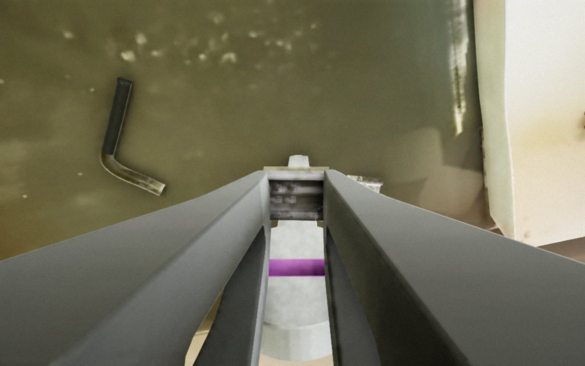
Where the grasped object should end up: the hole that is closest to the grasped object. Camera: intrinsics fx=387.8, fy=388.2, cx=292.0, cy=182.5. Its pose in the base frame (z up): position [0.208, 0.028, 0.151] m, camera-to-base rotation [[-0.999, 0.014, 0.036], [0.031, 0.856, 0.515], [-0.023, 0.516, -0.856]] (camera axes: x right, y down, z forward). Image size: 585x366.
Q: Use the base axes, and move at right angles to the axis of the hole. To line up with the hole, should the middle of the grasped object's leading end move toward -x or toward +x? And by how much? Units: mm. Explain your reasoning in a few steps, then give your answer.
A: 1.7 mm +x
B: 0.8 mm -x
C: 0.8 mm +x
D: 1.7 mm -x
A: Move to the right ≈ -0.7 mm, along [-1.00, 0.00, -0.04]
Move away from the viewer ≈ 2.3 mm, along [0.04, 0.00, -1.00]
x: -0.7 × -1.0 + 2.3 × 0.04 = 0.8 mm
=> C
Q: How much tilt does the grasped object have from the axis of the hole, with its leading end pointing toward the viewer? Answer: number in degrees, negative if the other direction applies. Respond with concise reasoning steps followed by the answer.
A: Leading end at x=297, y=217
10 mm back along its center line: x=296, y=182
If it were straight, that would be at x=296, y=182
The difference has a component of 0.2 px away from the viewer
At about 2.21 px/mm, that's 0.2 / 2.21 = 0.1 mm
Its tail end leans asin(0.1 / 10) = 1° that way, so its leading end points toward the viewer
=> 1
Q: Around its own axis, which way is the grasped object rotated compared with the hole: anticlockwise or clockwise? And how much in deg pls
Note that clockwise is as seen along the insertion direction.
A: Clockwise, 3 deg
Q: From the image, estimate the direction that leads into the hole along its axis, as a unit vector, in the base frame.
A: [0.00, 1.00, 0.00]
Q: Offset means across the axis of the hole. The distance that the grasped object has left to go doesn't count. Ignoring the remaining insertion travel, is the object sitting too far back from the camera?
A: No.
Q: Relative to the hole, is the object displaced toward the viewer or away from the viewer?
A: Toward the viewer
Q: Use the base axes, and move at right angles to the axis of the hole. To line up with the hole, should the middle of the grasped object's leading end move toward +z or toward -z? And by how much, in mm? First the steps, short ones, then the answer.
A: Move to the right ≈ -0.7 mm, along [-1.00, 0.00, -0.04]
Move away from the viewer ≈ 2.3 mm, along [0.04, 0.00, -1.00]
z: -0.7 × -0.04 + 2.3 × -1.0 = -2.3 mm
=> -z, 2.3 mm
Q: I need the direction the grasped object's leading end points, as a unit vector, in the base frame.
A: [0.00, 1.00, 0.01]
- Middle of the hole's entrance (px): x=296, y=267
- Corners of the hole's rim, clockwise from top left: x=265, y=259, x=327, y=259, x=328, y=275, x=263, y=276
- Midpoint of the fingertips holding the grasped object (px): x=296, y=194
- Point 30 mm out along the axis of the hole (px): x=292, y=173
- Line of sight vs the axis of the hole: 47 deg
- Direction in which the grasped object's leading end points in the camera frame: [0.03, 0.86, 0.51]
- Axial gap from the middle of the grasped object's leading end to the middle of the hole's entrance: 18.6 mm
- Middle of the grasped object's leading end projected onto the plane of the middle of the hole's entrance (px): x=298, y=273
